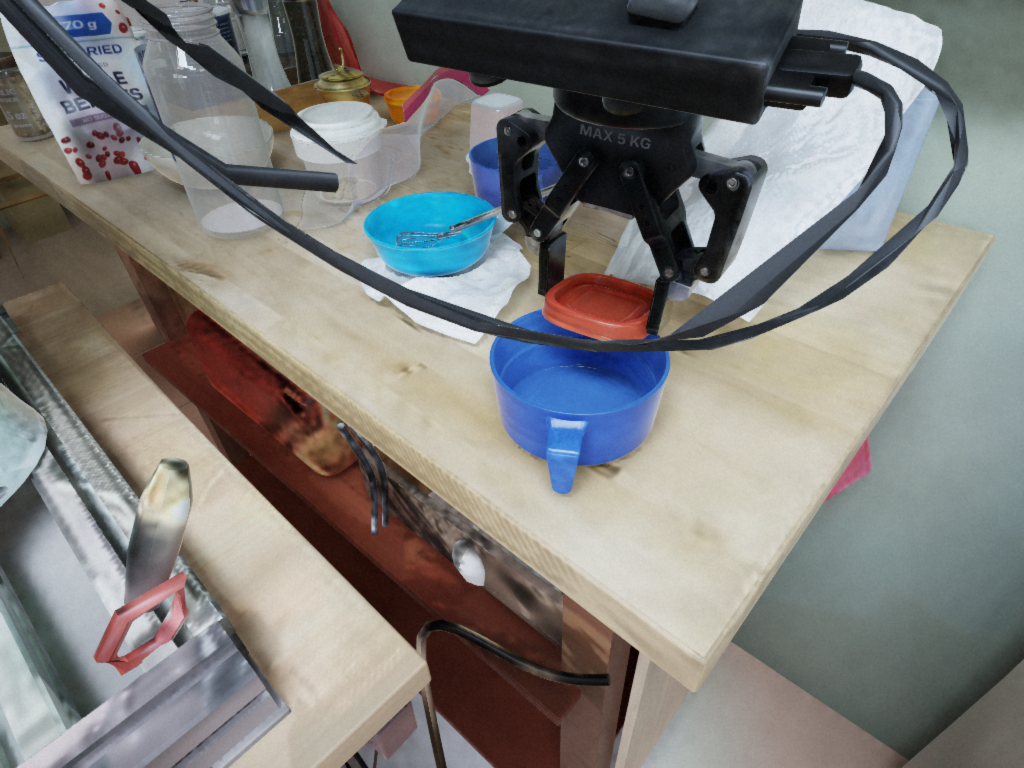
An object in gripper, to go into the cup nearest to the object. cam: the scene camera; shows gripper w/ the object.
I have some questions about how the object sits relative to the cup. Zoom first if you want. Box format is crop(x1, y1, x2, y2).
crop(430, 140, 840, 550)
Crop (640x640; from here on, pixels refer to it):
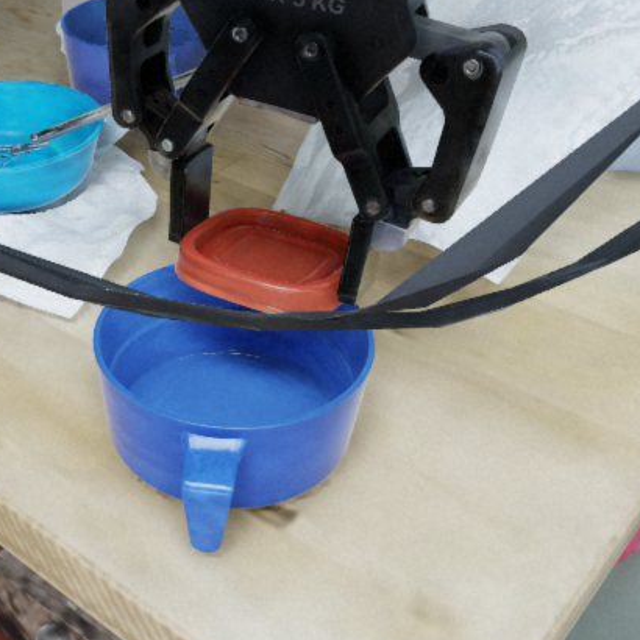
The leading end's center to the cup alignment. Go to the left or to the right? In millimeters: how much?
13.7 mm left
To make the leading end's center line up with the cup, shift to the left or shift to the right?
Left
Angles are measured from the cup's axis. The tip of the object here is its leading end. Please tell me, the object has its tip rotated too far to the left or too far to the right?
Too far to the left.
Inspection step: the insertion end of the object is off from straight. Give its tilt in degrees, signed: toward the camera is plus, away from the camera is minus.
7°
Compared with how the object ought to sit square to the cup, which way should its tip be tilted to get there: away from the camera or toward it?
Away from the camera
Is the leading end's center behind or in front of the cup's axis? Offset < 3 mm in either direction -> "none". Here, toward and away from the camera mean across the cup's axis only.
Behind
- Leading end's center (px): (271, 272)
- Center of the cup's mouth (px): (232, 333)
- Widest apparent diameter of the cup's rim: 270 px
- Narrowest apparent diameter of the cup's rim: 163 px
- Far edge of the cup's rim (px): (238, 259)
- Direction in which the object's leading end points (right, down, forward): [-0.07, 0.83, 0.56]
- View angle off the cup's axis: 53°
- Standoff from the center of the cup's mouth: 9.1 mm
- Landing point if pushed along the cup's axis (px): (269, 290)
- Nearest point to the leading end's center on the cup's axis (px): (233, 313)
